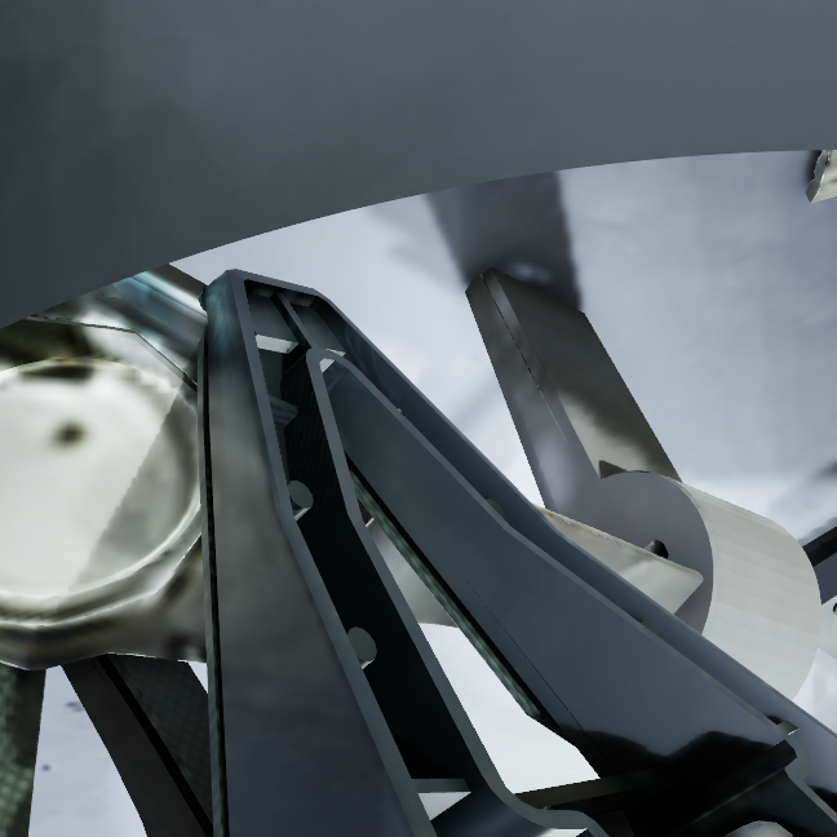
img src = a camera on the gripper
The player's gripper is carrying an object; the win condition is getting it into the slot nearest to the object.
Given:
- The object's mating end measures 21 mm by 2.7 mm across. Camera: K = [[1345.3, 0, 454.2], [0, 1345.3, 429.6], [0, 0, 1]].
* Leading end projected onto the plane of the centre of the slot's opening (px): [661, 627]
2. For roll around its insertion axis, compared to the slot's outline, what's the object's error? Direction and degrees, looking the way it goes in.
Counterclockwise 12°
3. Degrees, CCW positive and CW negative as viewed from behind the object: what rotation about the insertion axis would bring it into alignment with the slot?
-12°
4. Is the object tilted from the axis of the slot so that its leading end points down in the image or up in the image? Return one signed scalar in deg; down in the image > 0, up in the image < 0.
1
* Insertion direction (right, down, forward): [0.73, 0.28, 0.62]
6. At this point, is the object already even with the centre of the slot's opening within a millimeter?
Yes
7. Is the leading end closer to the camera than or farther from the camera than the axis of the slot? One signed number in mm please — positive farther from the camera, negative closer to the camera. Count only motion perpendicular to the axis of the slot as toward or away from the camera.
-11.2
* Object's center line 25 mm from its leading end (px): [540, 587]
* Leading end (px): [658, 626]
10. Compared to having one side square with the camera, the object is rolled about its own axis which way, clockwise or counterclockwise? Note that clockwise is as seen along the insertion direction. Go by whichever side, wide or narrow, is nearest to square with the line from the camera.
Clockwise
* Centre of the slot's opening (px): [613, 590]
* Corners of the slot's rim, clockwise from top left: [560, 621], [659, 534], [670, 556], [569, 643]
